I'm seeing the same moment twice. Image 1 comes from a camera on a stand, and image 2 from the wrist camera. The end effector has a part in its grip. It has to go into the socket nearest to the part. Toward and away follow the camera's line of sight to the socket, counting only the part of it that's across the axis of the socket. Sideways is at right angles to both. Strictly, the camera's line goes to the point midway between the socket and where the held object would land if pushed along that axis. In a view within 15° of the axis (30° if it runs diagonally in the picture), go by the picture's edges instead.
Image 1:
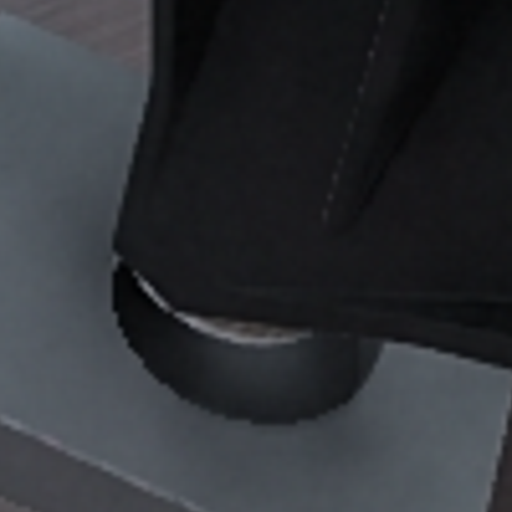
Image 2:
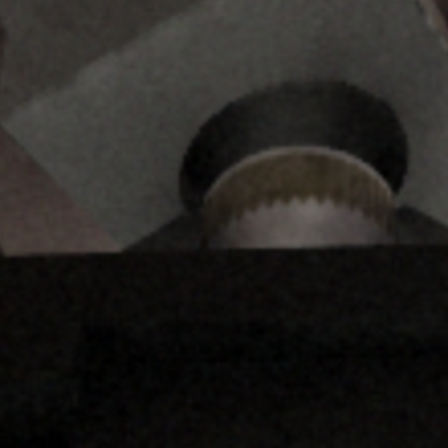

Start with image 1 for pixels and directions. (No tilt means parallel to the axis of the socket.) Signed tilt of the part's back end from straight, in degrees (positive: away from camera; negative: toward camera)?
+6°
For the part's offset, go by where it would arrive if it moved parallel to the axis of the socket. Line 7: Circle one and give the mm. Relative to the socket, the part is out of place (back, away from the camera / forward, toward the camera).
Back, away from the camera, 2.9 mm
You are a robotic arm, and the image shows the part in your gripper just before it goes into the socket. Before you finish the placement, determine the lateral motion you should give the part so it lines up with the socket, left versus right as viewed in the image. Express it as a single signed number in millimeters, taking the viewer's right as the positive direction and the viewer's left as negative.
+4.9 mm
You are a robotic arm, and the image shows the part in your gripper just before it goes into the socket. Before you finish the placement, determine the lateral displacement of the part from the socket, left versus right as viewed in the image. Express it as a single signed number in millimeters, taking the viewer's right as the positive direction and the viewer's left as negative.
-4.9 mm
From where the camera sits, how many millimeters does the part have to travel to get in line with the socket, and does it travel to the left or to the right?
4.9 mm, to the right
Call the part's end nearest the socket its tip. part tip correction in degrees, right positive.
5
